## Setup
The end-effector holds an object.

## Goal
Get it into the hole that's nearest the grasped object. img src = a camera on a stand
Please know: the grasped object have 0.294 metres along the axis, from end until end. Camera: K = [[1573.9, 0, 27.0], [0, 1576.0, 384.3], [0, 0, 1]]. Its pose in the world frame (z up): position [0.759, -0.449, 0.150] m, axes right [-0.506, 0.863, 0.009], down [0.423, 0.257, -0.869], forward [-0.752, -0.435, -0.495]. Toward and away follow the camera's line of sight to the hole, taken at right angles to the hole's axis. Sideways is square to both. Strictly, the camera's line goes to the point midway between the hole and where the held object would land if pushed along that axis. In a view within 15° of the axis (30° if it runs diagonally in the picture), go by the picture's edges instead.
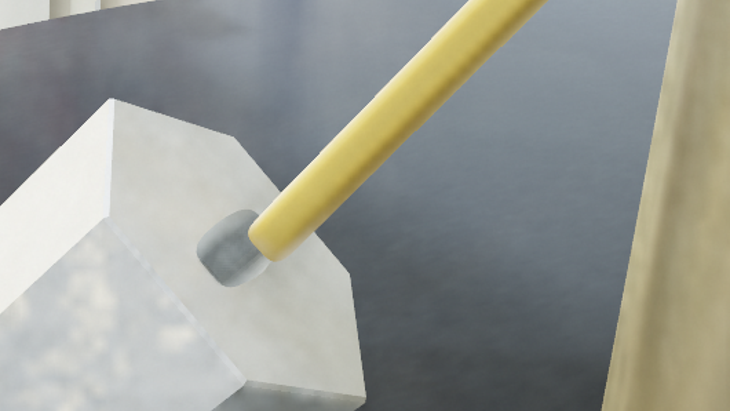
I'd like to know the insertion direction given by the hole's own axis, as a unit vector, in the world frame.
[0.12, -0.64, -0.76]
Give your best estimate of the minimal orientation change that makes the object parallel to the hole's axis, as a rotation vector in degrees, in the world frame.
[-3, -1, 1]
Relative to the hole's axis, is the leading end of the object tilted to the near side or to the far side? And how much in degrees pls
1° to the far side
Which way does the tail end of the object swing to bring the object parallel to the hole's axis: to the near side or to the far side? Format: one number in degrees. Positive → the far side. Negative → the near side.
1
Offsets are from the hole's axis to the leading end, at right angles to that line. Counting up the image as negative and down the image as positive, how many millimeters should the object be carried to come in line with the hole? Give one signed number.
-1.7 mm
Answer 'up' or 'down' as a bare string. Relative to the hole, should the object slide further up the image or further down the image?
up
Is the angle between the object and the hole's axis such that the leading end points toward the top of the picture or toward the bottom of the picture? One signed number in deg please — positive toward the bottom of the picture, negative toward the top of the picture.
3
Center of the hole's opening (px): (239, 247)
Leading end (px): (274, 236)
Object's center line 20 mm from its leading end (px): (388, 128)
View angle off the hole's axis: 65°
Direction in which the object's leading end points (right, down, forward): [-0.58, 0.57, 0.58]
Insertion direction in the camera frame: [-0.62, 0.54, 0.56]
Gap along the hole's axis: 4.2 mm
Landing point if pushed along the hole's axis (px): (250, 256)
